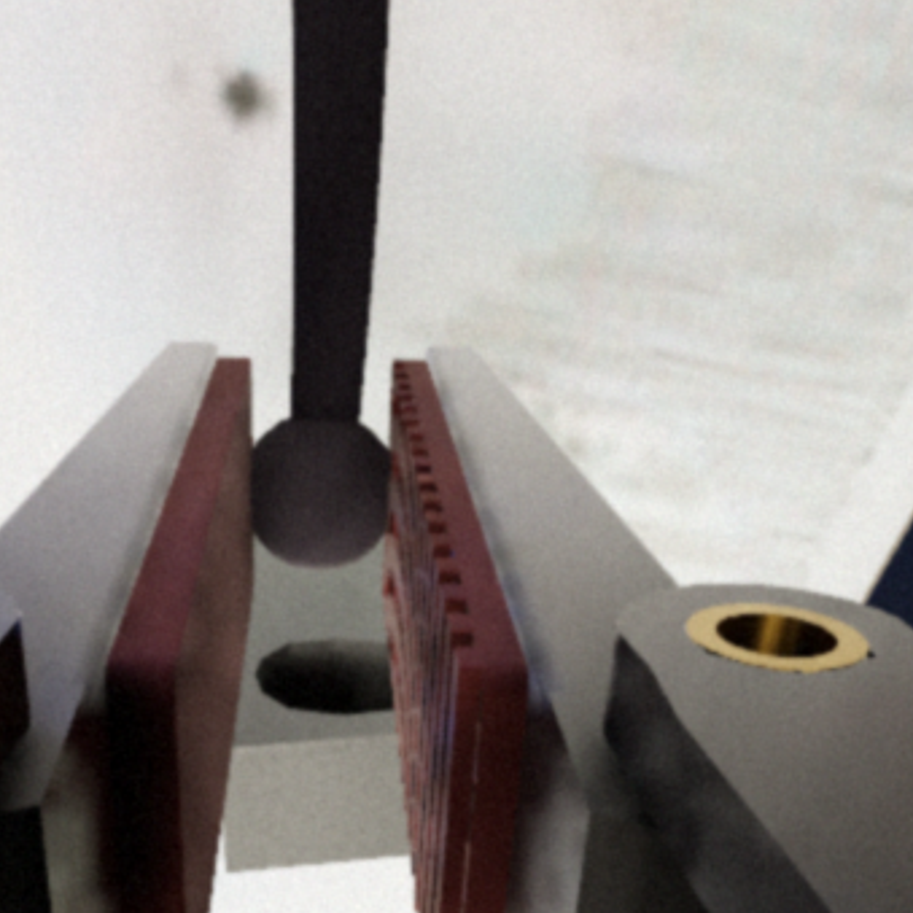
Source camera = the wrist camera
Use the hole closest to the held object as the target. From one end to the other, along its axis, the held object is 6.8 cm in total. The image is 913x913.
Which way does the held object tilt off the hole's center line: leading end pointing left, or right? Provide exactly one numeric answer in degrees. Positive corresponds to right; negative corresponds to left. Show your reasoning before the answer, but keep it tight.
Leading end at (319, 566)
30 mm back along its center line: (322, 219)
If it were straight, that would be at (320, 227)
The difference has a component of 1.0 px right
At about 12.49 px/mm, that's 1.0 / 12.49 = 0.1 mm
Its back end leans asin(0.1 / 30) = 0° that way
Final answer: 0

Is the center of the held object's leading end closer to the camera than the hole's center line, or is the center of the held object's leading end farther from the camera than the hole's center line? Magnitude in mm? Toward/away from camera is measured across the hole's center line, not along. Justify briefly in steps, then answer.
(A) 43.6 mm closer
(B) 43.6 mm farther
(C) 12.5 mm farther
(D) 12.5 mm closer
Leading end at (319, 566), hole at (341, 675)
Gap along the axis ≈ 20.7 mm
Pushed straight in, it lands at (318, 742)
Its miss has a component of 66.7 px closer to the camera
Scale that way ≈ 5.32 px/mm
Offset = 66.7 / 5.32 = 12.5 mm
Final answer: D

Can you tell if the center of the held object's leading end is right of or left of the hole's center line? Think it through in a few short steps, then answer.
Leading end at (319, 566), hole at (341, 675)
Gap along the axis ≈ 20.7 mm
Pushed straight in, it lands at (318, 742)
Its miss has a component of 21.5 px left
Scale that way ≈ 9.18 px/mm
Offset = 21.5 / 9.18 = 2.3 mm
Final answer: Left

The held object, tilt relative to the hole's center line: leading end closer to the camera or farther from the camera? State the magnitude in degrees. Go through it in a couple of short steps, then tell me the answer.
If it were straight, the held object would be seen about 61° from end-on
It's seen about 66° from end-on
Its back end leans 66 - 61 = 5° farther from the camera, so its leading end points closer to the camera
Final answer: Closer, 5 deg

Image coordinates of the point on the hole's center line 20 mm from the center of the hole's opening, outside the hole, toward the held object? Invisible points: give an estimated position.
(343, 511)

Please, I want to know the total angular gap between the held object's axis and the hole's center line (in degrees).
5 deg
